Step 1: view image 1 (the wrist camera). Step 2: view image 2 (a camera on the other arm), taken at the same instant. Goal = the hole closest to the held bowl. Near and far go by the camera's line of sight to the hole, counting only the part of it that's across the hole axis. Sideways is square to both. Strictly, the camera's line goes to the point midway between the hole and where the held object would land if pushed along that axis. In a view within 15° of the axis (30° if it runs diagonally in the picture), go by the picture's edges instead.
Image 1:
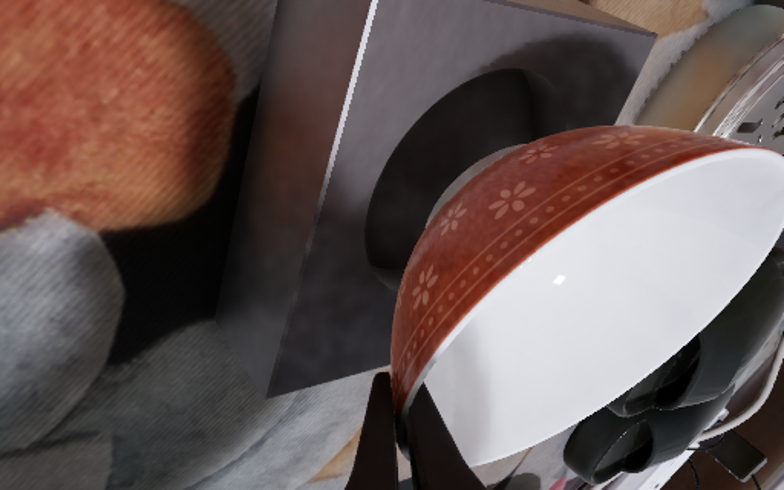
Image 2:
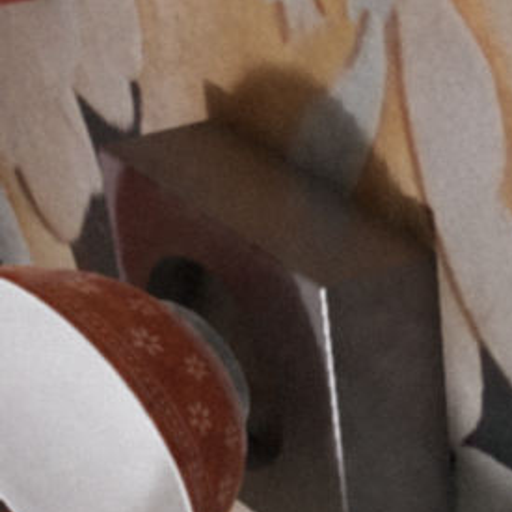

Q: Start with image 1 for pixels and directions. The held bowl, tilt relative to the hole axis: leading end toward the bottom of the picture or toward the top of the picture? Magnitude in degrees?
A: 10 degrees up
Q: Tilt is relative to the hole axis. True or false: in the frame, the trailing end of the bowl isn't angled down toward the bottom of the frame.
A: False
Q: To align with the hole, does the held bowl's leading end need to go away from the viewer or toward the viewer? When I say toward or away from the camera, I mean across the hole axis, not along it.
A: toward
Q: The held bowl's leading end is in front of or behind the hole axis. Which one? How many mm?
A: 4.2 mm behind
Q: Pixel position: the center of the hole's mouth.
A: [472, 191]
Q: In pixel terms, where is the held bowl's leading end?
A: [492, 208]
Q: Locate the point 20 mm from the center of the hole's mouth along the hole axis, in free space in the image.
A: [520, 228]
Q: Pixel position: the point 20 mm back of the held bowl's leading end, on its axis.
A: [533, 256]
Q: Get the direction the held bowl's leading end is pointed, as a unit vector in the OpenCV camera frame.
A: [-0.45, -0.68, 0.58]
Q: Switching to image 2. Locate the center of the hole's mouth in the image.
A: [213, 365]
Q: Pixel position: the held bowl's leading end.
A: [196, 365]
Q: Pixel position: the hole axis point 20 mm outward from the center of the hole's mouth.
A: [151, 386]
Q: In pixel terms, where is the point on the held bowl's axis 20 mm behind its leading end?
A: [140, 394]
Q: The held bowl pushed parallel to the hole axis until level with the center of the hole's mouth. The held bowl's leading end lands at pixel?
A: [215, 358]
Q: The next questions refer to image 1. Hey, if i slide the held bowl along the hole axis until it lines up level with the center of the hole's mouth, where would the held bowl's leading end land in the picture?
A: [478, 197]
